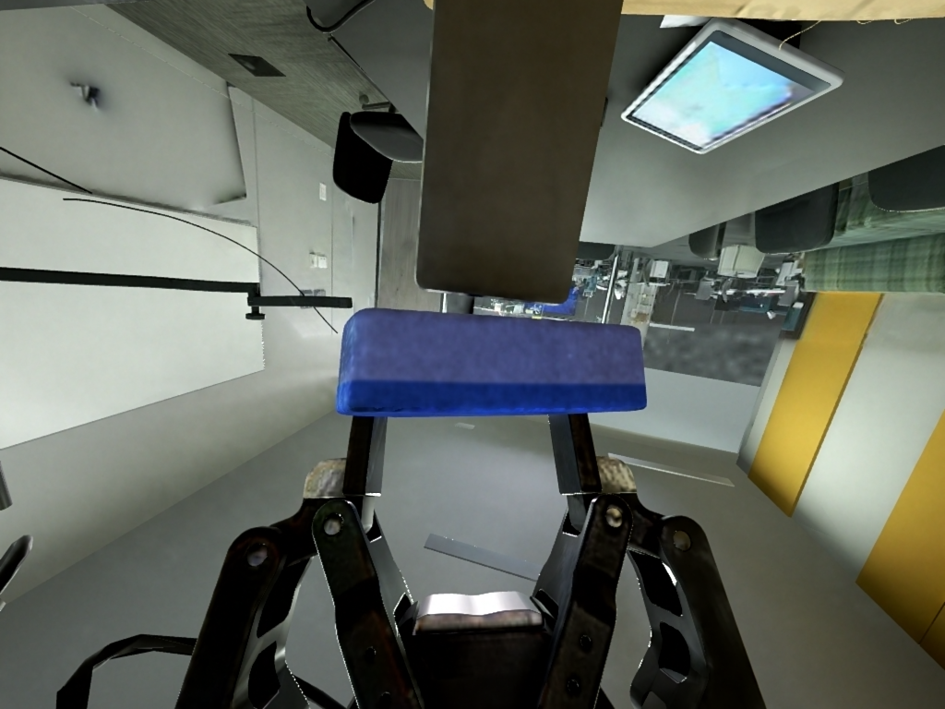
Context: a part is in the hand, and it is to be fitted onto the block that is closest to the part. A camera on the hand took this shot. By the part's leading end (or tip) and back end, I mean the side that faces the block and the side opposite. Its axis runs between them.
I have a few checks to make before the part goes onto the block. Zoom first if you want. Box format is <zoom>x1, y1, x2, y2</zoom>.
<zoom>270, 100, 780, 610</zoom>
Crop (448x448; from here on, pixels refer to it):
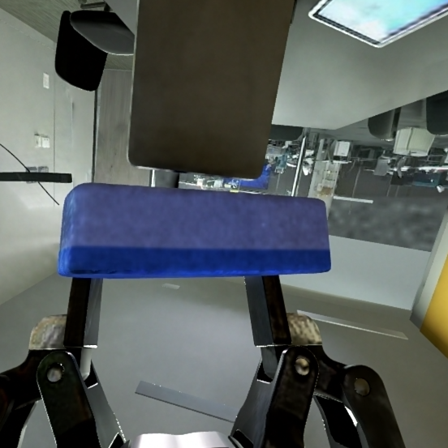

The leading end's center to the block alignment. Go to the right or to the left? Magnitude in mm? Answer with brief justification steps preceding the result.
Leading end at [178, 229], block at [190, 172]
Gap along the axis ≈ 24.6 mm
Pushed straight on, it lands at [185, 171]
Its miss has a component of 5.0 px to the left
Scale that way ≈ 2.44 px/mm
Offset = 5.0 / 2.44 = 2.0 mm
=> Right, 2.0 mm

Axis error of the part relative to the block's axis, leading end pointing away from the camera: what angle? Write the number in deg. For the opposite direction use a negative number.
26

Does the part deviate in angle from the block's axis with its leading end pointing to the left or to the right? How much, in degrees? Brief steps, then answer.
Leading end at [178, 229]
20 mm back along its center line: [178, 276]
If it were straight, that would be at [173, 272]
The difference has a component of 5.6 px to the right
At about 2.31 px/mm, that's 5.6 / 2.31 = 2.4 mm
Its back end leans asin(2.4 / 20) = 7° that way, so its leading end points to the left
=> Left, 7°
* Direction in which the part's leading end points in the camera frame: [0.00, -0.98, 0.21]
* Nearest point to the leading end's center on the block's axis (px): [183, 230]
